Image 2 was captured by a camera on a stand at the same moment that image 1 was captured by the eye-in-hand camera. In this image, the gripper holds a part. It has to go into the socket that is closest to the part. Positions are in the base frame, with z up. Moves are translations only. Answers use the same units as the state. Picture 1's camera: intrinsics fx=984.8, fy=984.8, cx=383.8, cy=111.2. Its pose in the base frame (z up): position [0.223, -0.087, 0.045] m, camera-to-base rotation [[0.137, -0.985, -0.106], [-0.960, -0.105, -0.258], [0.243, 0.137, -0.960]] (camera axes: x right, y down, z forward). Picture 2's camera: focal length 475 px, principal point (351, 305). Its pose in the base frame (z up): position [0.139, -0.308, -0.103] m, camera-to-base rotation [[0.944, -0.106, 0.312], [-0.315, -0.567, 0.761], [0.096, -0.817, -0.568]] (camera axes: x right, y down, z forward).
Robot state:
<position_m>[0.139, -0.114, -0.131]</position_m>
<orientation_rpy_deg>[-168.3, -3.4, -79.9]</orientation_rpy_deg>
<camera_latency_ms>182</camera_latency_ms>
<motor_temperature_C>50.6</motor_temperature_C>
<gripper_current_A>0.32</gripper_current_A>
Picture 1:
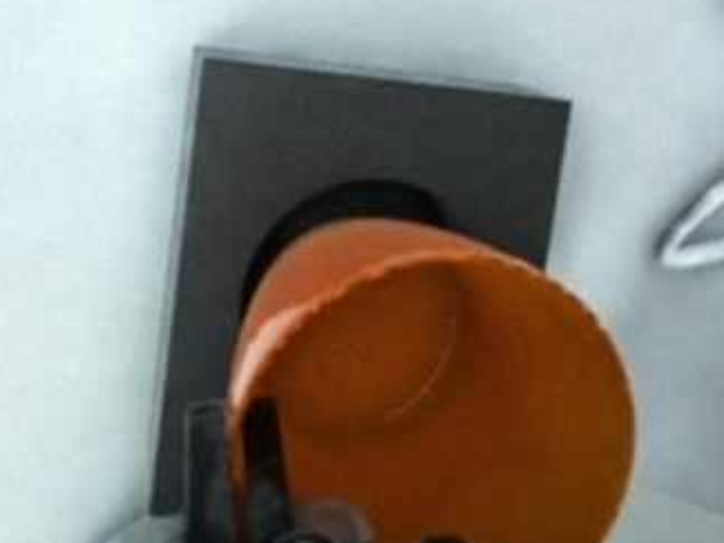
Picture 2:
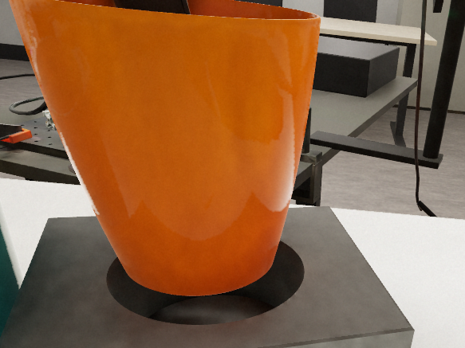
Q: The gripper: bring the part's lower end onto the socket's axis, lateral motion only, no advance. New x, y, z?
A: [0.141, -0.119, -0.131]
